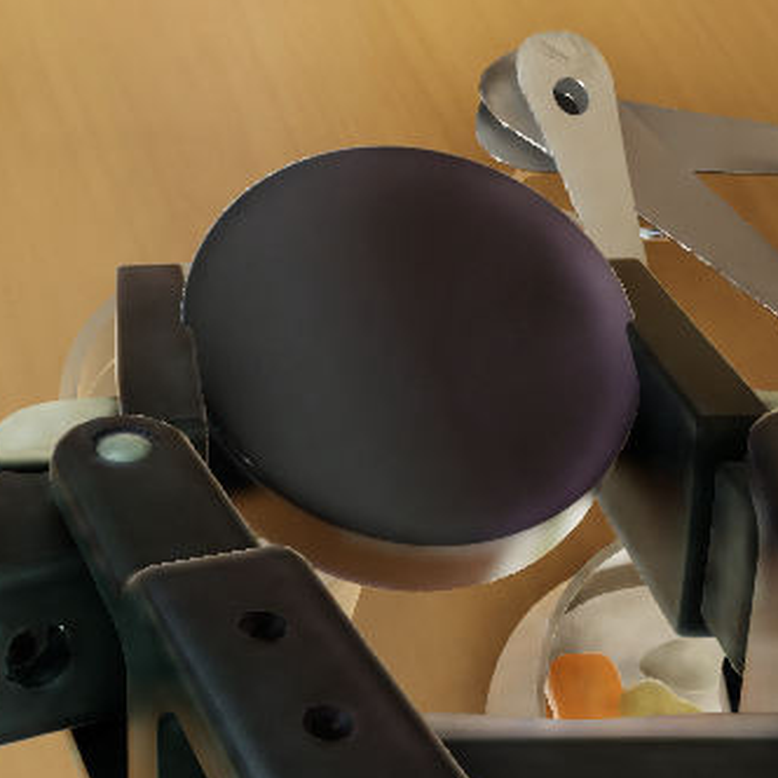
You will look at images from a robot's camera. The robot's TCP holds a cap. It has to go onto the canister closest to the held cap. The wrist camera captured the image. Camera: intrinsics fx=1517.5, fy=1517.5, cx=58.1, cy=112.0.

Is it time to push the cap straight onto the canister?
No. Move the cap 17 mm left and 4 mm away from the camera. Then slide it straight on.
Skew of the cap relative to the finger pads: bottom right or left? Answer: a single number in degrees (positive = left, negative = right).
0
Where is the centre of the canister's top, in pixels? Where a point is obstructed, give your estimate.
(224, 399)
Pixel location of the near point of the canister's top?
(191, 555)
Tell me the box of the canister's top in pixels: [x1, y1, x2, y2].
[62, 262, 390, 556]
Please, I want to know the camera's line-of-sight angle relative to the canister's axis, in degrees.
28
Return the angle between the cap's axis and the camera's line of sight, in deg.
29
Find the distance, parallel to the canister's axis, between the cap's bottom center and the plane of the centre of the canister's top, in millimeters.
18 mm
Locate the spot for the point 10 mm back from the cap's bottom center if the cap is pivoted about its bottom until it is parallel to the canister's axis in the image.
(405, 333)
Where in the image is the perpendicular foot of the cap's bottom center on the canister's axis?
(232, 317)
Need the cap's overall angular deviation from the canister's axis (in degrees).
1
